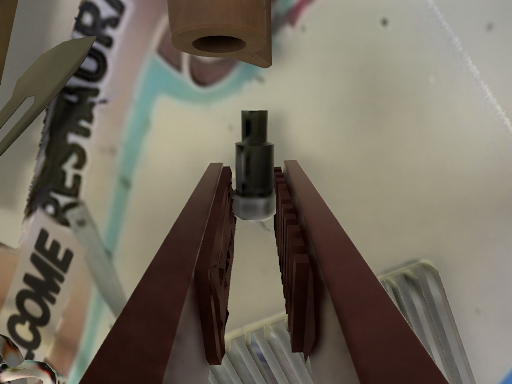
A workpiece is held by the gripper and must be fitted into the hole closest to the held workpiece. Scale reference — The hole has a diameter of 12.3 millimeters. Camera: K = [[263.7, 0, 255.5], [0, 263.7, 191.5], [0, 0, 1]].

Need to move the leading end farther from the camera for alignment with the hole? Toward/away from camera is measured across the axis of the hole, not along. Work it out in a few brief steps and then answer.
Leading end at x=254, y=110, hole at x=219, y=45
Gap along the axis ≈ 14.4 mm
Pushed straight in, it lands at x=252, y=46
Its miss has a component of 1.8 px farther from the camera
Scale that way ≈ 1.36 px/mm
Offset = 1.8 / 1.36 = 1.3 mm
Answer: no
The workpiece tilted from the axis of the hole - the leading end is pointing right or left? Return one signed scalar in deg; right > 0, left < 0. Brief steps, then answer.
Leading end at x=254, y=110
20 mm back along its center line: x=254, y=186
If it were straight, that would be at x=256, y=188
The difference has a component of 1.6 px left
At about 3.71 px/mm, that's 1.6 / 3.71 = 0.4 mm
Its back end leans asin(0.4 / 20) = 1° that way, so its leading end points right
Answer: 1
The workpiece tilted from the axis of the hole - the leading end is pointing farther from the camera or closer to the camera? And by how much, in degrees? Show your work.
If it were straight, the workpiece would be seen about 86° from end-on
It's seen about 91° from end-on
Its back end leans 91 - 86 = 5° farther from the camera, so its leading end points closer to the camera
Answer: closer, 5°
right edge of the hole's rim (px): x=246, y=44
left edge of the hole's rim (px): x=191, y=45
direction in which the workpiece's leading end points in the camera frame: [0.00, -0.95, -0.32]
